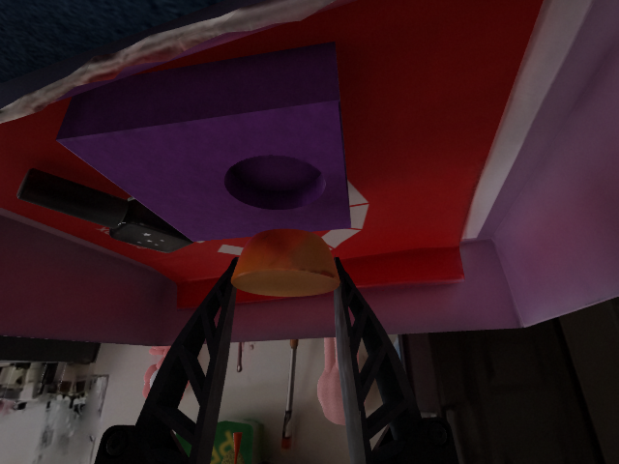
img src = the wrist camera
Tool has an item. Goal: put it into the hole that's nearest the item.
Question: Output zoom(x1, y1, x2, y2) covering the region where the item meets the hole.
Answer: zoom(160, 120, 360, 320)
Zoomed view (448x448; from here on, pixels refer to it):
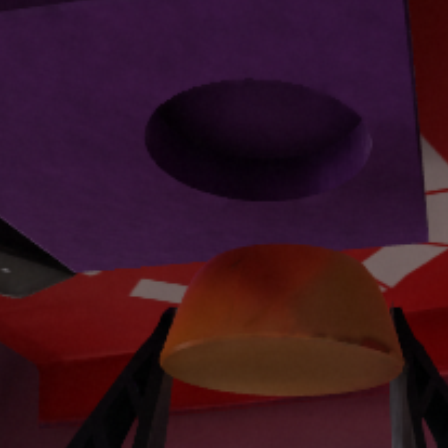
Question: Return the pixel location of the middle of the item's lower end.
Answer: (286, 277)
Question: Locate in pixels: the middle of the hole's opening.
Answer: (259, 149)
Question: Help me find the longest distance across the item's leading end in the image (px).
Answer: 180
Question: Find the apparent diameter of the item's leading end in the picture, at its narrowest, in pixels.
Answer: 65
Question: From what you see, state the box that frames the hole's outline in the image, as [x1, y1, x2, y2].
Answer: [144, 78, 370, 201]
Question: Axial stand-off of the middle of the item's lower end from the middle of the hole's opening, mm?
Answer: 20.4 mm
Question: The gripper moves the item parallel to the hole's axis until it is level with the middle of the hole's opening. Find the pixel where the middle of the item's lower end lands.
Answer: (286, 175)
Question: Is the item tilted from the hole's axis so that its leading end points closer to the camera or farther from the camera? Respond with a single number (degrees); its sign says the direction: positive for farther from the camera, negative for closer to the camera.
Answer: -0.3
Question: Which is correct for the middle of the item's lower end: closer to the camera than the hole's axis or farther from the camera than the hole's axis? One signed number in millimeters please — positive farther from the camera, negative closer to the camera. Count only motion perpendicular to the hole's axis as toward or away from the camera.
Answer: 8.9
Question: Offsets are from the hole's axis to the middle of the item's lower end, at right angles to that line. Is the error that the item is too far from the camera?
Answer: Yes
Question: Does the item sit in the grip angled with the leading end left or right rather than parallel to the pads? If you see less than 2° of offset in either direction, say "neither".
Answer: neither
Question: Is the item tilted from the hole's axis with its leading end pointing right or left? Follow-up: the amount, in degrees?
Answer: 1.1° right
